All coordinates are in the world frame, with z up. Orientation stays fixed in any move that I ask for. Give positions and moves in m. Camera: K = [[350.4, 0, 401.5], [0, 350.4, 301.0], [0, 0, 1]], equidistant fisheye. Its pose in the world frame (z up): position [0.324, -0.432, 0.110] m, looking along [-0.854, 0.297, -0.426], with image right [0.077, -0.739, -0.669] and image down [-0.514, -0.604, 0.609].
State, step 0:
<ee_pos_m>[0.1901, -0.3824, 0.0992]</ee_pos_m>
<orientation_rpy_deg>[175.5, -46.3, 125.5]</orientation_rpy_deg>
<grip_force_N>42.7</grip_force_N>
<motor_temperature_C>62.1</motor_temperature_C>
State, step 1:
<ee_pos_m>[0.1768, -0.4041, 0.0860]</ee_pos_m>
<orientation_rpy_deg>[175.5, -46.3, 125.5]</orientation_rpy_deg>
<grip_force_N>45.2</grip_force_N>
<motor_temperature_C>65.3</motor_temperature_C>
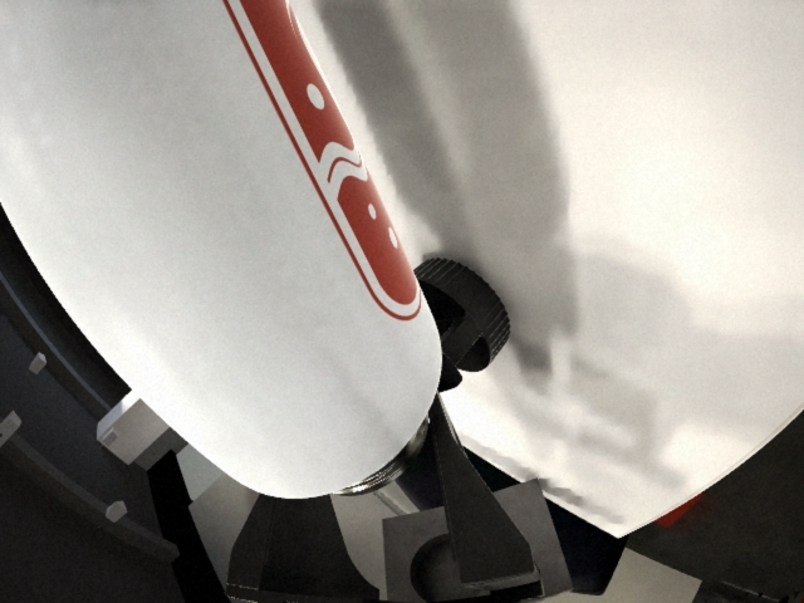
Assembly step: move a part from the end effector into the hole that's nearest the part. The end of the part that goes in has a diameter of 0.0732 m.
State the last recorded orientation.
[175.5, -46.3, 125.5]
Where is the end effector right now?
[0.1768, -0.4041, 0.0860]
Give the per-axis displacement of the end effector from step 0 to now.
[-0.0133, -0.0217, -0.0132]
